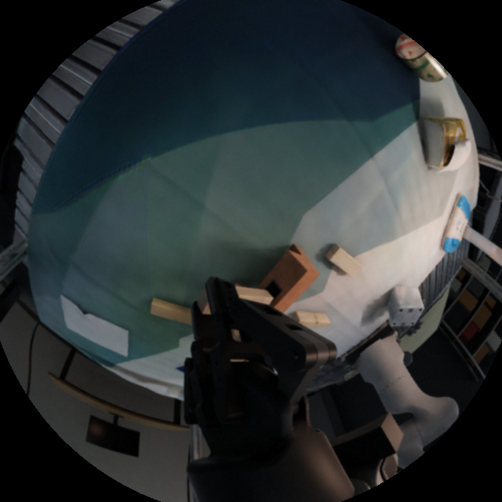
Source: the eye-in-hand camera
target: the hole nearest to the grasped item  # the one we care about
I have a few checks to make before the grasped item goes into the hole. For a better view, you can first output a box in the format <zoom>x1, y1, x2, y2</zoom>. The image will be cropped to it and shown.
<zoom>190, 250, 300, 360</zoom>
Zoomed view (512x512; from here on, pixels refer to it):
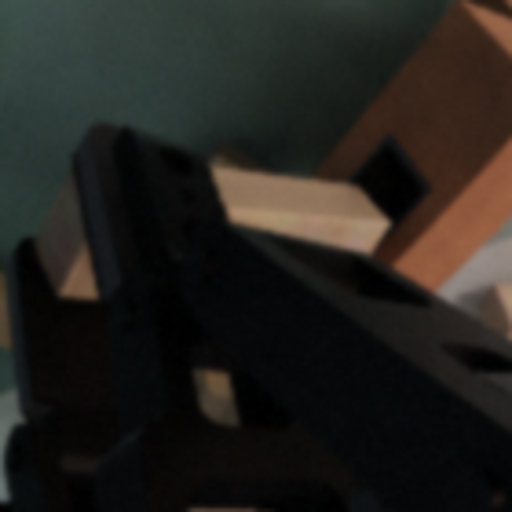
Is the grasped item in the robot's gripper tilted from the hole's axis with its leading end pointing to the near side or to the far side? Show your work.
Leading end at [347, 243]
50 mm back along its center line: [178, 232]
If it were straight, that would be at [184, 243]
The difference has a component of 7.2 px to the far side
At about 3.29 px/mm, that's 7.2 / 3.29 = 2.2 mm
Its rear end leans asin(2.2 / 50) = 3° that way, so its leading end points to the near side
=> Near side
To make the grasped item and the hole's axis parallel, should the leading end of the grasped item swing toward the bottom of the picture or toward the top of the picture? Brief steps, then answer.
Leading end at [347, 243]
50 mm back along its center line: [178, 232]
If it were straight, that would be at [184, 243]
The difference has a component of 10.6 px toward the top of the picture
At about 5.06 px/mm, that's 10.6 / 5.06 = 2.1 mm
Its rear end leans asin(2.1 / 50) = 2° that way, so its leading end points toward the bottom of the picture
=> Up
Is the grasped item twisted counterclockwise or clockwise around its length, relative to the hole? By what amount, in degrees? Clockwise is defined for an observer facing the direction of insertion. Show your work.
Across its leading end, its midline runs from [321, 282] to [374, 203]
Matched to the hole, that would run from [317, 276] to [379, 209]
So it's rolled about 9° counterclockwise
=> 9° counterclockwise
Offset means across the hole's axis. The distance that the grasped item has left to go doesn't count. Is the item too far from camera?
Yes
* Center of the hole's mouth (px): [371, 203]
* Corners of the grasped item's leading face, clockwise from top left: [357, 184], [393, 223], [337, 302], [305, 262]
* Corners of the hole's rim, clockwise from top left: [387, 142], [423, 191], [356, 263], [323, 215]
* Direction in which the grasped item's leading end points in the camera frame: [0.71, 0.23, 0.66]
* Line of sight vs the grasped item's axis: 41°
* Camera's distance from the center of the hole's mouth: 20.6 cm
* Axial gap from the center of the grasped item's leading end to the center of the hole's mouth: 4.2 mm
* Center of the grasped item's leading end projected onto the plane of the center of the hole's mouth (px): [358, 243]
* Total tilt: 3°
